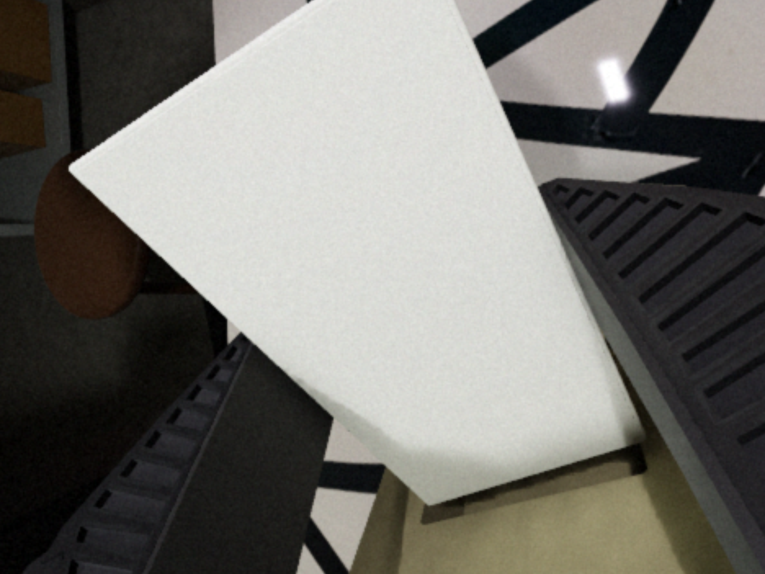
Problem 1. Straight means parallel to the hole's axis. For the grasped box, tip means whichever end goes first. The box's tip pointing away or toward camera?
away
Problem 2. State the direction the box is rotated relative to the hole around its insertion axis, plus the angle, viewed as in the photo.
counterclockwise, 7°
